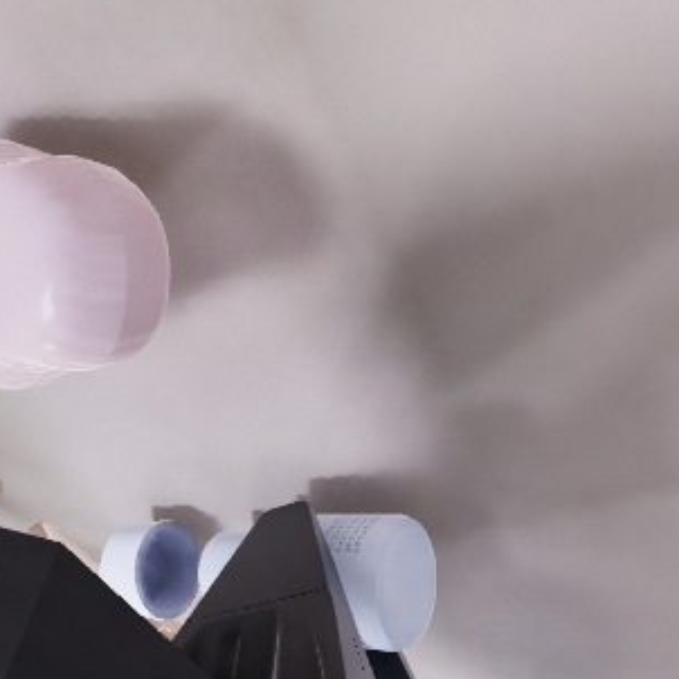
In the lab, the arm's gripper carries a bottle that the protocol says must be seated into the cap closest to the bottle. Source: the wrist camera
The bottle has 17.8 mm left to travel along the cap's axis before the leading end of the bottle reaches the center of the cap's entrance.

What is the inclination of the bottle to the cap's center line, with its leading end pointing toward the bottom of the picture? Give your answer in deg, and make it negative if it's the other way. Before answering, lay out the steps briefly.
Leading end at [226, 570]
30 mm back along its center line: [332, 577]
If it were straight, that would be at [338, 573]
The difference has a component of 4.5 px toward the bottom of the picture
At about 4.74 px/mm, that's 4.5 / 4.74 = 0.9 mm
Its rear end leans asin(0.9 / 30) = 2° that way, so its leading end points toward the top of the picture
So: -2

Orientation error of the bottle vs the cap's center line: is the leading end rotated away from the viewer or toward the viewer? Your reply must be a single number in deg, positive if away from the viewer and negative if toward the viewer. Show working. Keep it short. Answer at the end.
If it were straight, the bottle would be seen about 52° from end-on
It's seen about 48° from end-on
Its rear end leans 52 - 48 = 4° toward the viewer, so its leading end points away from the viewer
So: 4
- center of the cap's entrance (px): [170, 569]
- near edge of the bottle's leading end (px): [198, 570]
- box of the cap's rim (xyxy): [140, 527, 197, 612]
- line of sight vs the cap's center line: 48 degrees
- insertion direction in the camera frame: [-0.85, 0.06, 0.53]
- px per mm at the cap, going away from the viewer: 2.7
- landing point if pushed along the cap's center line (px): [170, 569]
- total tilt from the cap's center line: 5 degrees
